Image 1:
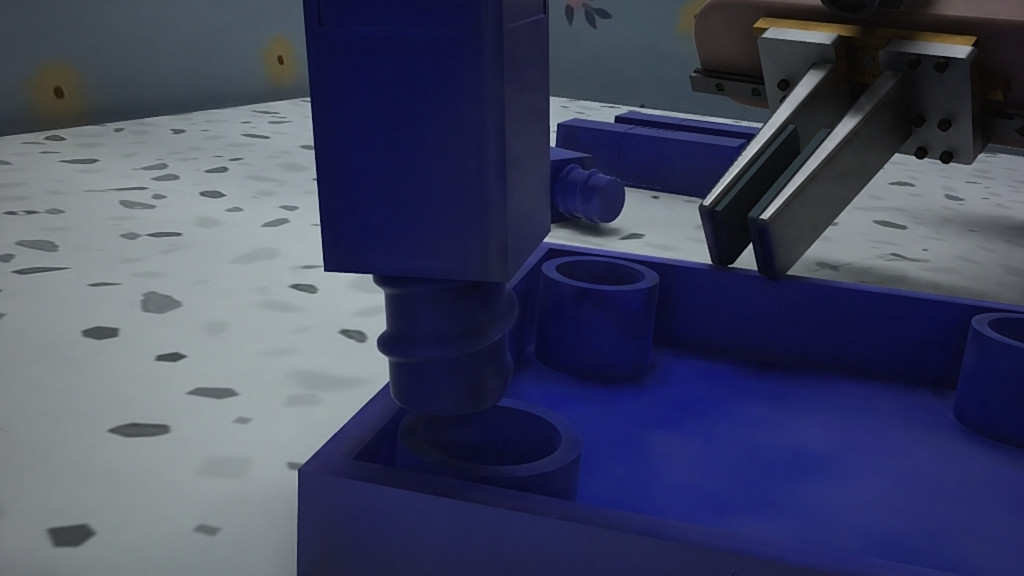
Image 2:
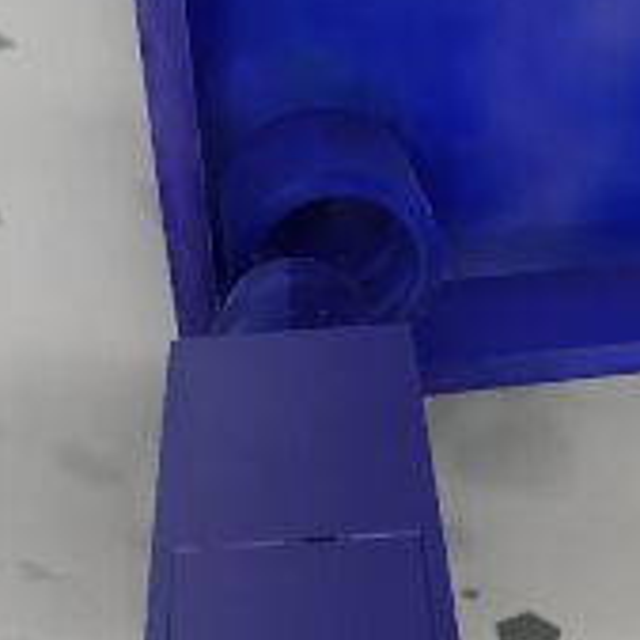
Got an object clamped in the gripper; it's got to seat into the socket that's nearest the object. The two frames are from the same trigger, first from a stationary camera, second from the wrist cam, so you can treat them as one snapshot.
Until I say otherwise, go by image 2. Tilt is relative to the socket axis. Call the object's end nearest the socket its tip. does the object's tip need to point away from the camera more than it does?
yes
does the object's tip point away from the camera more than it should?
no
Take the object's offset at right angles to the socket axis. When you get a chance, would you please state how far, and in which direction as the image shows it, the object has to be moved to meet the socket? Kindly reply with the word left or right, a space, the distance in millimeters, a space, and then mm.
right 7.5 mm
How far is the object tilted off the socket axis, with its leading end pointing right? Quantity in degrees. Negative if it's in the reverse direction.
5
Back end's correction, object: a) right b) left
a
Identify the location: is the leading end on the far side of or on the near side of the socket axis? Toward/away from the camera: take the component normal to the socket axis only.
far side
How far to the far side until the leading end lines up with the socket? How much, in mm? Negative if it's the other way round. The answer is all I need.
-1.4
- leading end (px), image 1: [450, 391]
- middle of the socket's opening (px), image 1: [491, 433]
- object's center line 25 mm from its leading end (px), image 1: [444, 253]
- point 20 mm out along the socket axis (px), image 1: [498, 326]
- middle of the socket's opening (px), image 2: [337, 270]
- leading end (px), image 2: [295, 314]
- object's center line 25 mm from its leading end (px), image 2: [299, 422]
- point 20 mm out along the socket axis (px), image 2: [355, 341]
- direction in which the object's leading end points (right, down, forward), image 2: [-0.07, -0.68, 0.73]
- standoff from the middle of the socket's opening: 7.6 mm
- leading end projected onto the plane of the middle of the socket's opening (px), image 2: [290, 289]
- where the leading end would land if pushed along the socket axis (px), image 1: [447, 431]
